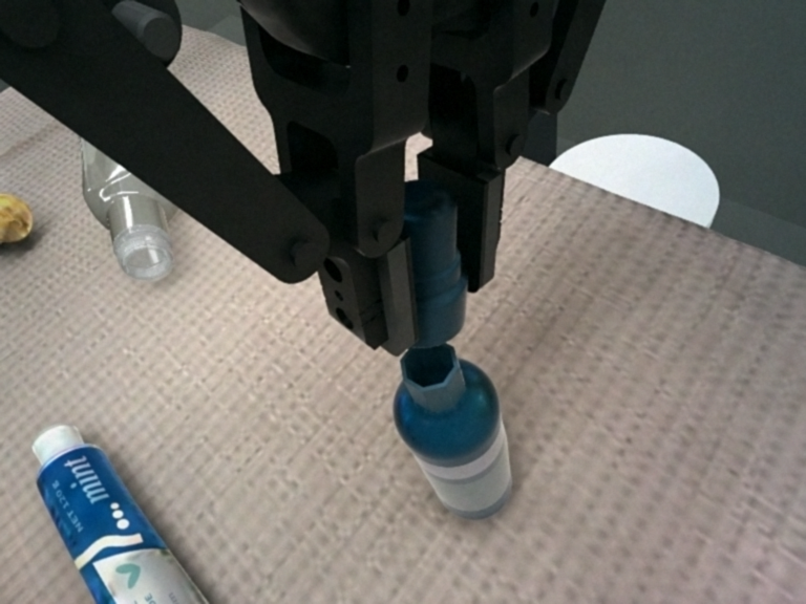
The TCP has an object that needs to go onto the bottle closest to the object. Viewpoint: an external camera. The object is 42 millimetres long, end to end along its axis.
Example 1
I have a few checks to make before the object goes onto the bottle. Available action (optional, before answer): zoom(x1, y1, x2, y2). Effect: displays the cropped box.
zoom(260, 90, 570, 400)
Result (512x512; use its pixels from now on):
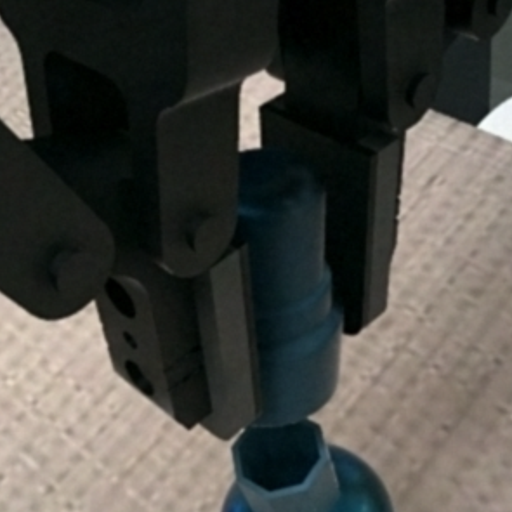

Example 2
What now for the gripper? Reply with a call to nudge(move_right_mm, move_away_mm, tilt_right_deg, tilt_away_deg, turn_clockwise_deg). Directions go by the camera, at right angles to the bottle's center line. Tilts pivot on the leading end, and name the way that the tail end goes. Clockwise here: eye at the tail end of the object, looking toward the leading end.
nudge(-3.1, -5.1, -10, -7, 0)

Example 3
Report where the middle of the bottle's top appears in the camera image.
[278, 452]

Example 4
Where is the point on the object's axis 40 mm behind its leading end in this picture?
[255, 190]

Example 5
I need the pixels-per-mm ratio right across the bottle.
5.3

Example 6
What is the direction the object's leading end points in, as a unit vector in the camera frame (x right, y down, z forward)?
[0.07, 0.69, 0.72]

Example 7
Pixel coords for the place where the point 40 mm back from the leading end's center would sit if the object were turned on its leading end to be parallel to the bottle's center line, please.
[214, 224]

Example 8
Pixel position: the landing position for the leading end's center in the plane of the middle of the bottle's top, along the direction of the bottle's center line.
[286, 425]

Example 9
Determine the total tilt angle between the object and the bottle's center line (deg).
12°
